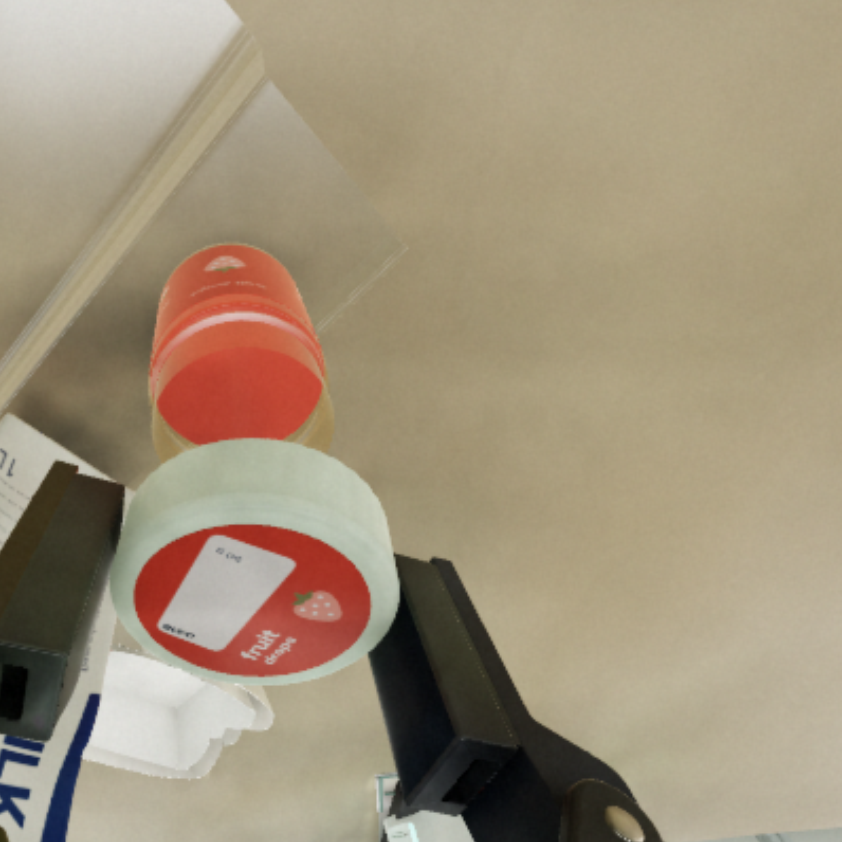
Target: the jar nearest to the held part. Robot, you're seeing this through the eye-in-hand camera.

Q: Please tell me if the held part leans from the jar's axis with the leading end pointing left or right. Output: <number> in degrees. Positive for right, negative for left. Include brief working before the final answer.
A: Leading end at (254, 543)
10 mm back along its center line: (253, 579)
If it were straight, that would be at (259, 579)
The difference has a component of 5.9 px left
At about 5.02 px/mm, that's 5.9 / 5.02 = 1.2 mm
Its tail end leans asin(1.2 / 10) = 7° that way, so its leading end points right
So: +7
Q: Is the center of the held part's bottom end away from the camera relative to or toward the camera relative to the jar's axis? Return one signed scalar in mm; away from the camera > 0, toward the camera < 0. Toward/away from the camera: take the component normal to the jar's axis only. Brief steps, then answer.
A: Leading end at (254, 543), jar at (243, 433)
Gap along the axis ≈ 35.9 mm
Pushed straight on, it lands at (243, 447)
Its miss has a component of 13.9 px away from the camera
Scale that way ≈ 3.16 px/mm
Offset = 13.9 / 3.16 = 4.4 mm
So: +4.4
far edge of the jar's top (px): (252, 502)
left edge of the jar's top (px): (152, 444)
